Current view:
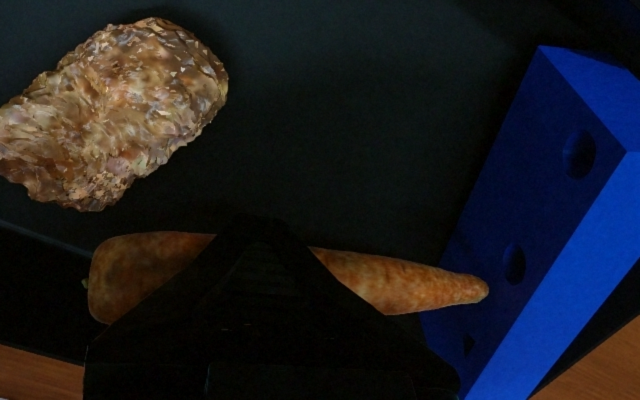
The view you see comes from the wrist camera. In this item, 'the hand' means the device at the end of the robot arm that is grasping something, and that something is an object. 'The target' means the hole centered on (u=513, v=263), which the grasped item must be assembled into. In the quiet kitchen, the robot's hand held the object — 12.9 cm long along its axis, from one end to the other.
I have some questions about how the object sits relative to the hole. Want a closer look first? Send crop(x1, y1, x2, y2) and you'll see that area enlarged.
crop(350, 170, 580, 400)
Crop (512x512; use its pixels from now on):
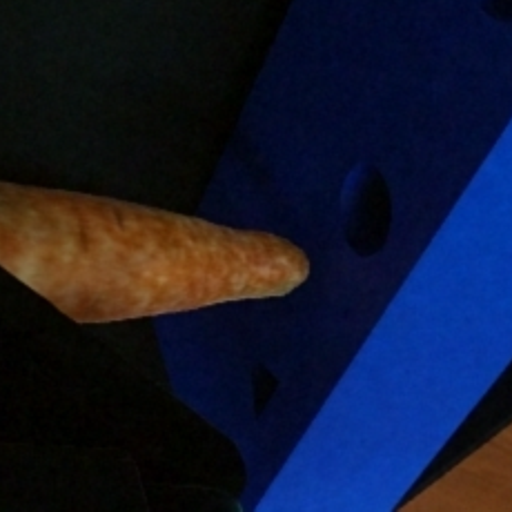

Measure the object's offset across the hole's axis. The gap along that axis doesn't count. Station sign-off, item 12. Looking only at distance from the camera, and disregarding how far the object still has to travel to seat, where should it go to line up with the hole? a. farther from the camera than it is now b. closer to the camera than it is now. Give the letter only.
b

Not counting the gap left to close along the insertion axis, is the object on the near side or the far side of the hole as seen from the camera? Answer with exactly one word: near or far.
far

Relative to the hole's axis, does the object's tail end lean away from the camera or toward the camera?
toward

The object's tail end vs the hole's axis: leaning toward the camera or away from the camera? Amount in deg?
toward, 6°

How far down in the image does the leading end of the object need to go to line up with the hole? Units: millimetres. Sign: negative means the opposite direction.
-8.5

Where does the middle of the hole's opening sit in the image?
[364, 209]

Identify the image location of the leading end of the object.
[306, 266]

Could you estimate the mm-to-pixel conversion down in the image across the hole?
7.0

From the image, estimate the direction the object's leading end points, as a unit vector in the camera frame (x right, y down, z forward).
[0.95, 0.07, 0.29]

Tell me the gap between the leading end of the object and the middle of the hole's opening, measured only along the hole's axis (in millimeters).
1.4 mm

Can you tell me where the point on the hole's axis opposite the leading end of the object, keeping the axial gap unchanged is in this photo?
[355, 208]

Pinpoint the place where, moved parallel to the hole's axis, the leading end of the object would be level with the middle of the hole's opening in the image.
[315, 266]

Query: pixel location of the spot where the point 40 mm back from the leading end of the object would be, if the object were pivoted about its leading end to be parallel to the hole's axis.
[56, 262]

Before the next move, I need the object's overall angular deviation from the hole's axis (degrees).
6°
